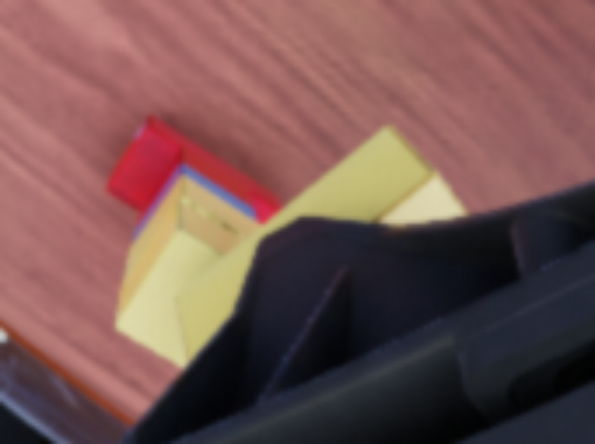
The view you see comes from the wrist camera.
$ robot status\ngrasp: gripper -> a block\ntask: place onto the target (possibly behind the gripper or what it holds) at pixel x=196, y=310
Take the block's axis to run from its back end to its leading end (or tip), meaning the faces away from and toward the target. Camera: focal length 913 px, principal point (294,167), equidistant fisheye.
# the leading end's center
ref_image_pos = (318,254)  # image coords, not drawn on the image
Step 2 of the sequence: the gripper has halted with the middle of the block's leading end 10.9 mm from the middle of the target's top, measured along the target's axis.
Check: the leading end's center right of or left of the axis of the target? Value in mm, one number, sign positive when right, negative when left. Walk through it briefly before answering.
Leading end at (318,254), target at (196,310)
Gap along the axis ≈ 10.9 mm
Pushed straight on, it lands at (310,240)
Its miss has a component of 128.6 px right
Scale that way ≈ 4.26 px/mm
Offset = 128.6 / 4.26 = 30.2 mm
So: 30.2

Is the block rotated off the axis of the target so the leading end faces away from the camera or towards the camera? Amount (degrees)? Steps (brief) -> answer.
Leading end at (318,254)
10 mm back along its center line: (329,275)
If it were straight, that would be at (325,267)
The difference has a component of 8.4 px away from the camera
At about 4.41 px/mm, that's 8.4 / 4.41 = 1.9 mm
Its back end leans asin(1.9 / 10) = 11° that way, so its leading end points towards the camera
So: Towards, 11°

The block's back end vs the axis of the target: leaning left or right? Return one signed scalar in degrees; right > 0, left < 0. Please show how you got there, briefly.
Leading end at (318,254)
10 mm back along its center line: (329,275)
If it were straight, that would be at (325,267)
The difference has a component of 2.3 px right
At about 4.69 px/mm, that's 2.3 / 4.69 = 0.5 mm
Its back end leans asin(0.5 / 10) = 3° that way, so its leading end points left
So: 3

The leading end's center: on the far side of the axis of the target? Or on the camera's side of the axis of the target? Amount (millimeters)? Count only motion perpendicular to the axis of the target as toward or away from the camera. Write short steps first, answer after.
Leading end at (318,254), target at (196,310)
Gap along the axis ≈ 10.9 mm
Pushed straight on, it lands at (310,240)
Its miss has a component of 38.4 px towards the camera
Scale that way ≈ 4.02 px/mm
Offset = 38.4 / 4.02 = 9.6 mm
So: Camera's side, 9.6 mm

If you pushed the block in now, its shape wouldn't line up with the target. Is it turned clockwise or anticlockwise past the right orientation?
It's turned clockwise past it.

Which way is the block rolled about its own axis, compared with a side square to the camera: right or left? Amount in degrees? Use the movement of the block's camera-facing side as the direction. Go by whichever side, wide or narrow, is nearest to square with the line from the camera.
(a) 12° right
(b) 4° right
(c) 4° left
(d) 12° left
d

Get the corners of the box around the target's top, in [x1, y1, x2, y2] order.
[111, 226, 283, 387]

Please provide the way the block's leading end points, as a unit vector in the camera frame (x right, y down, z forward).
[-0.22, -0.37, 0.90]
